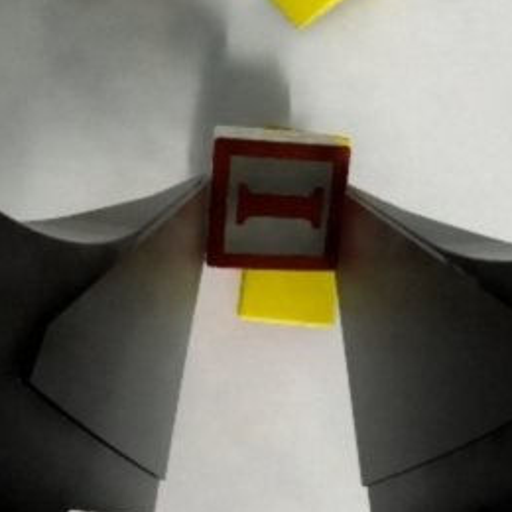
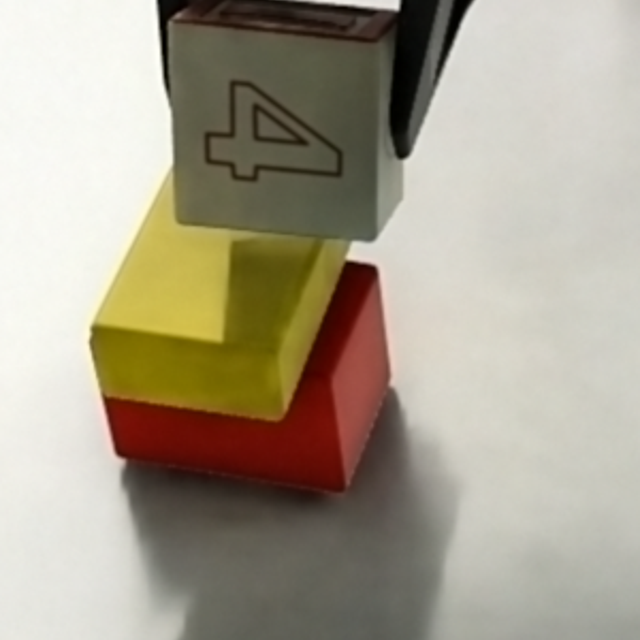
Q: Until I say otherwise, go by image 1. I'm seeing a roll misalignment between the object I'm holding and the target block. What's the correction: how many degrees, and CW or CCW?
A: 5° CW

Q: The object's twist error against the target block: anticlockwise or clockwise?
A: The twist error is anticlockwise.

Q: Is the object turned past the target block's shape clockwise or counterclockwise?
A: counterclockwise

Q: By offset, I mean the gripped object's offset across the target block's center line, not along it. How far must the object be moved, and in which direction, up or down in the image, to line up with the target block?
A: 10.8 mm down

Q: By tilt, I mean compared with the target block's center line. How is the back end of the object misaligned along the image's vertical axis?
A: Tilted down

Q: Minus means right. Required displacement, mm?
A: -11.4 mm

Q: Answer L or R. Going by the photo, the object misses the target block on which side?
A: L
